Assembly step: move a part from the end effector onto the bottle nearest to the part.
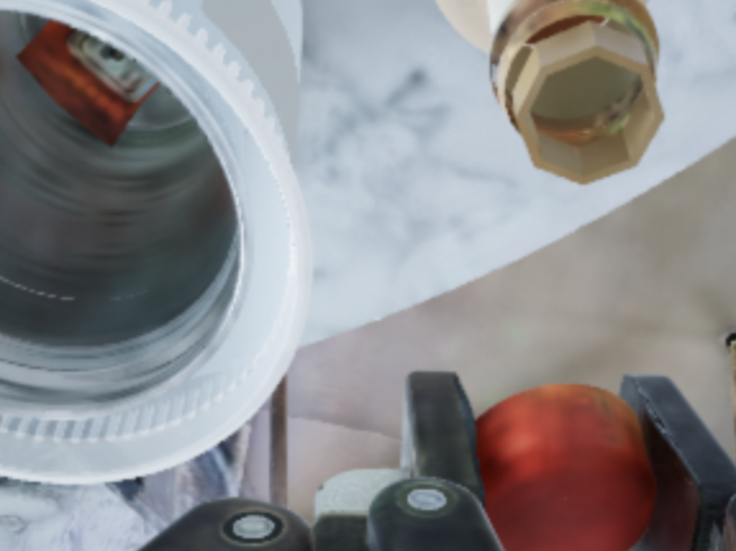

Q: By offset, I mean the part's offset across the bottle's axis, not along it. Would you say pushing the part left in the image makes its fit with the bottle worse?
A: Yes

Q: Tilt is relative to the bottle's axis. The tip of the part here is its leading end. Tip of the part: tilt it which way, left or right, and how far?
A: 6° to the right

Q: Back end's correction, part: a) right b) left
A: b

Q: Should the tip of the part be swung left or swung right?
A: It should be swung right.

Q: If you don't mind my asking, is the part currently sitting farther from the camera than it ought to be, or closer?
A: farther

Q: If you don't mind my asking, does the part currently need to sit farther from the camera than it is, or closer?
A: closer

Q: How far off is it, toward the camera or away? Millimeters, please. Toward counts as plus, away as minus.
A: -29.1 mm
